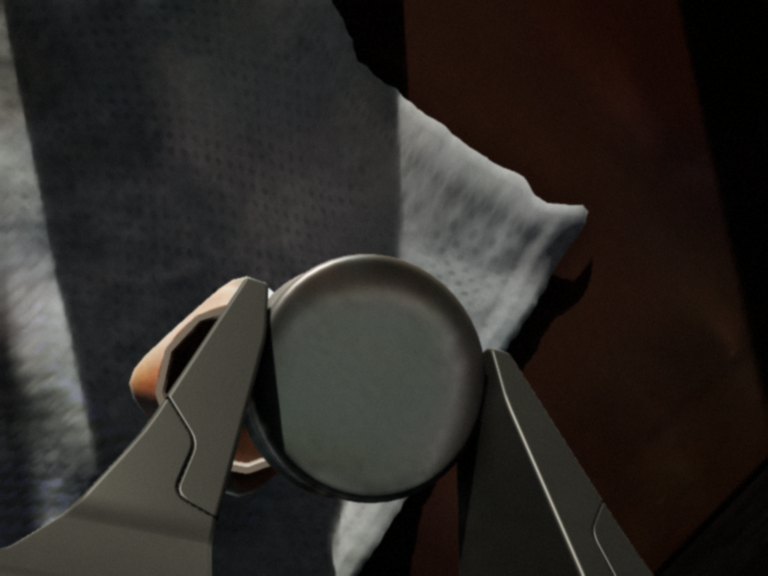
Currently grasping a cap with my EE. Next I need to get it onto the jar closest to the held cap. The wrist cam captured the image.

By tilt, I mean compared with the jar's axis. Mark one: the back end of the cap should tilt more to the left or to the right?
left
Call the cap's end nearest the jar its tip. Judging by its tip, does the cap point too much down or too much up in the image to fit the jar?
down
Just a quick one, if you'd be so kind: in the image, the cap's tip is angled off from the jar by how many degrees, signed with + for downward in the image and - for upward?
+3°
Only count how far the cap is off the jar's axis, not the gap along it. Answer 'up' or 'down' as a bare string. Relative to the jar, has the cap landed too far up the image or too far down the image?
up
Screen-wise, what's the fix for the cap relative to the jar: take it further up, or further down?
Take it further down on the screen.
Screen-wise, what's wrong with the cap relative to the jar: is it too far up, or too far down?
It's too far up on the screen.
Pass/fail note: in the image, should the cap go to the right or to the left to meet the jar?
To the left
